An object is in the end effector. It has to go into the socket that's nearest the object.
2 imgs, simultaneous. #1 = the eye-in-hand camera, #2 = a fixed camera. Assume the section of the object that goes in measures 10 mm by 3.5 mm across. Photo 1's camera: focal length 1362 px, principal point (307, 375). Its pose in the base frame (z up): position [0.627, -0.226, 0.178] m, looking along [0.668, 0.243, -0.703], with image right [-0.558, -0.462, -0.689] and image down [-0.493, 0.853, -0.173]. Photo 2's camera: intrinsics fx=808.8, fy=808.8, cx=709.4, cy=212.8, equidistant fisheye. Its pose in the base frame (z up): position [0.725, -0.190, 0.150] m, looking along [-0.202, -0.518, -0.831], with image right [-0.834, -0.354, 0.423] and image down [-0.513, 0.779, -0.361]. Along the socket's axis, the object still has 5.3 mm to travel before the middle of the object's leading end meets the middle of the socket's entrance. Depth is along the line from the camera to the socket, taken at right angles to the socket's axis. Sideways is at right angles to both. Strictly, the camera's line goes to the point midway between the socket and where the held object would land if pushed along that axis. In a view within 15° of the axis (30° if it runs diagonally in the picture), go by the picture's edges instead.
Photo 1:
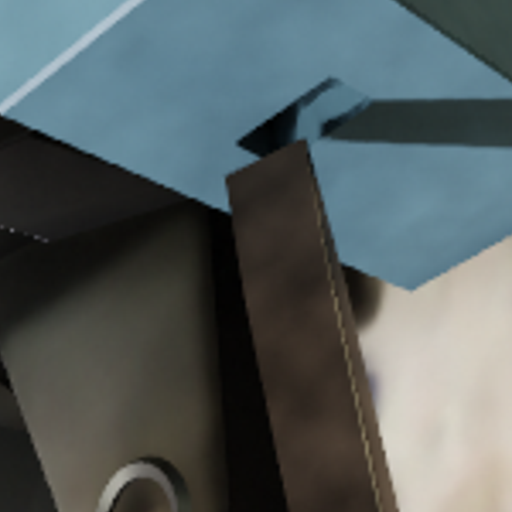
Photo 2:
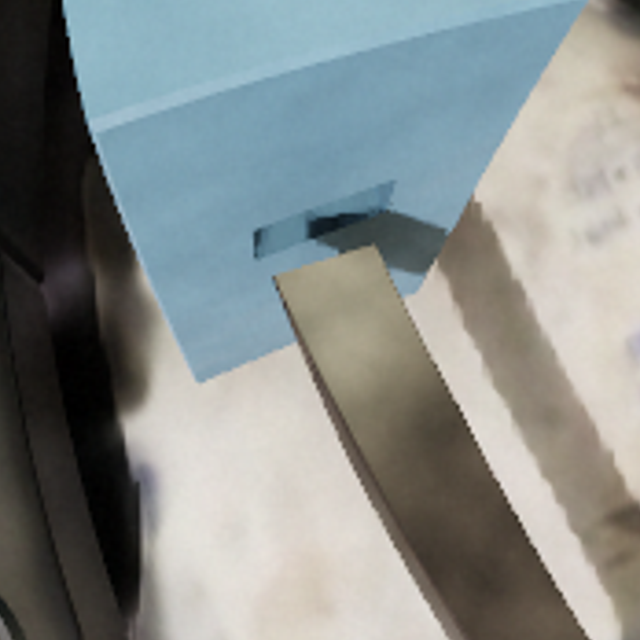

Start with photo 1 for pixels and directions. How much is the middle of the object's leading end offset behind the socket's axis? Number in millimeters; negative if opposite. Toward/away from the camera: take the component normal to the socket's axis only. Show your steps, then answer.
Photo 1: leading end at (265, 158), socket at (304, 122)
Photo 2: leading end at (324, 260), socket at (323, 220)
Let g be the gap along the axis, d the offset away from photo 1's camera, and s the offset to the right in photo 1
s ≈ -5.0 mm
In photo 1 it looks 2.6 mm out along the axis: 0.82 g + 0.57 d + 0.01 s = 2.6
In photo 2 it looks -1.3 mm across the axis (right is positive): -0.72 d + 0.7 s = -1.3
Solving: g = 5.4 mm, d = -3.1 mm
Answer: -3.1
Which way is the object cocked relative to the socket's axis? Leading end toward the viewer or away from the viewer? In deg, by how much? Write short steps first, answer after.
If it were straight, the object would be seen about 56° from end-on
It's seen about 57° from end-on
Its rear end leans 57 - 56 = 1° away from the viewer, so its leading end points toward the viewer
Answer: Toward, 1°
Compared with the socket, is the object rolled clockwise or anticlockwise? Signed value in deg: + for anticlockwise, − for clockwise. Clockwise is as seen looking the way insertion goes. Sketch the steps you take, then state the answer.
Across its leading end, its midline runs from (225, 177) to (305, 138)
Matched to the socket, that would run from (231, 180) to (300, 134)
So it's rolled about 12° clockwise
Answer: -12
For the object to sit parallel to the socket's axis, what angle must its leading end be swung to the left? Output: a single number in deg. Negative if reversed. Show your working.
Leading end at (265, 158)
30 mm back along its center line: (322, 412)
If it were straight, that would be at (322, 411)
The difference has a component of 0.8 px to the left
At about 10.25 px/mm, that's 0.8 / 10.25 = 0.1 mm
Its rear end leans asin(0.1 / 30) = 0° that way
Answer: 0
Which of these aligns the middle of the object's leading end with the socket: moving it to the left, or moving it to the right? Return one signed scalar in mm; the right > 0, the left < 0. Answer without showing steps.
5.0
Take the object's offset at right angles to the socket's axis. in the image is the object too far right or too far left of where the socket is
too far left
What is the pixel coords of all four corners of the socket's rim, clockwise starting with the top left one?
(233, 143), (331, 75), (376, 101), (279, 166)
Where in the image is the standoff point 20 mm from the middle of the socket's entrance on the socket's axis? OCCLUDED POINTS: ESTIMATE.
(342, 279)
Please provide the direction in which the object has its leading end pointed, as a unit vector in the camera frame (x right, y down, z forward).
[-0.20, -0.89, 0.40]
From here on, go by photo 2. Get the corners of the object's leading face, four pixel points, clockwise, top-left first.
(274, 274), (375, 243), (372, 247), (272, 278)
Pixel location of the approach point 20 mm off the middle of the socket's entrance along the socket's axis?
(414, 416)
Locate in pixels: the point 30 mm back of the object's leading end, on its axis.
(486, 584)
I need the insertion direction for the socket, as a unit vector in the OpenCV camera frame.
[-0.49, -0.86, 0.13]
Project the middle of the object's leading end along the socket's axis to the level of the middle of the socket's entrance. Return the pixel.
(302, 206)
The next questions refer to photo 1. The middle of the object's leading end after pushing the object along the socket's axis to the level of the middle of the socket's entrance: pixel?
(255, 117)
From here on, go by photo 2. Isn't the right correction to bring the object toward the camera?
No
